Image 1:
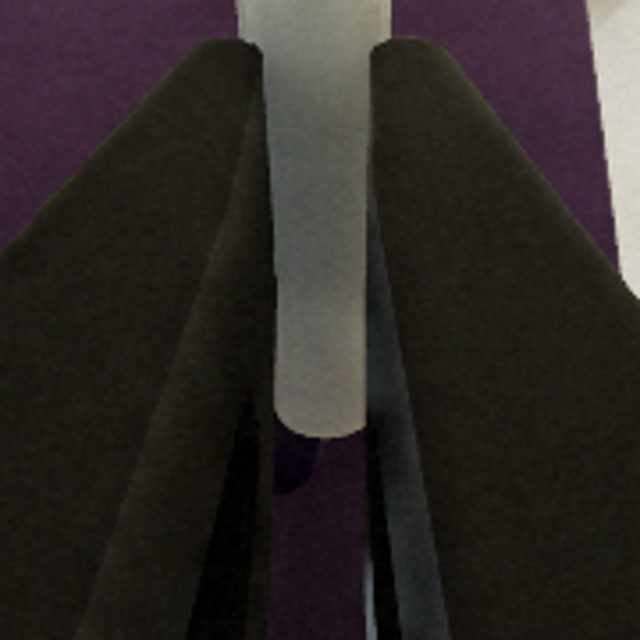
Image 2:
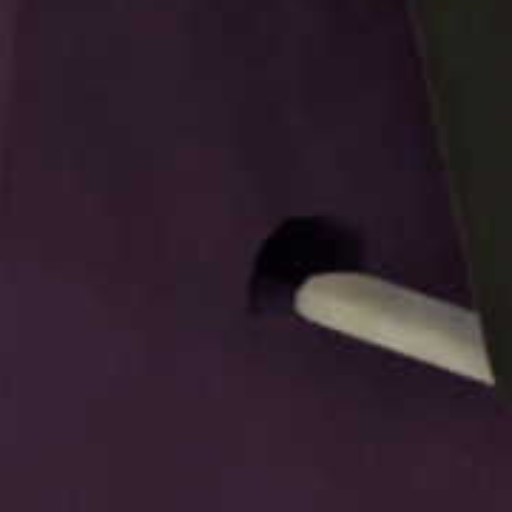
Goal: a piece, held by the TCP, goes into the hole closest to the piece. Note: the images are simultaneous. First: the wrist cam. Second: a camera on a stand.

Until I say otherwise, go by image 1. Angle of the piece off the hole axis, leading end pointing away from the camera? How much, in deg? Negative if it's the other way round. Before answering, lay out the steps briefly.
Leading end at (325, 434)
30 mm back along its center line: (313, 47)
If it were straight, that would be at (409, 93)
The difference has a component of 33.9 px farther from the camera
At about 17.03 px/mm, that's 33.9 / 17.03 = 2.0 mm
Its back end leans asin(2.0 / 30) = 4° that way, so its leading end points closer to the camera
So: -4

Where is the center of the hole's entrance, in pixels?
(249, 454)

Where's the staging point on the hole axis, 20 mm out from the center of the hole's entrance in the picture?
(274, 273)

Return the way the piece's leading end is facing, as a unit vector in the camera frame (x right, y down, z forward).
[0.04, 0.62, 0.78]

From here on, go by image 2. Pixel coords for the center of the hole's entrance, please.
(309, 262)

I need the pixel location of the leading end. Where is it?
(307, 282)

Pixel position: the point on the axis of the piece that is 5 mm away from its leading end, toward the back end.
(383, 309)

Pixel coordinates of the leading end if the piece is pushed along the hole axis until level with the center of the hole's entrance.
(255, 267)

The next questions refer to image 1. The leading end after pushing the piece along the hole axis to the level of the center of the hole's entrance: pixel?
(318, 462)

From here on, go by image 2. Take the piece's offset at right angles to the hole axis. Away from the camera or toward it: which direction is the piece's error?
Toward the camera.
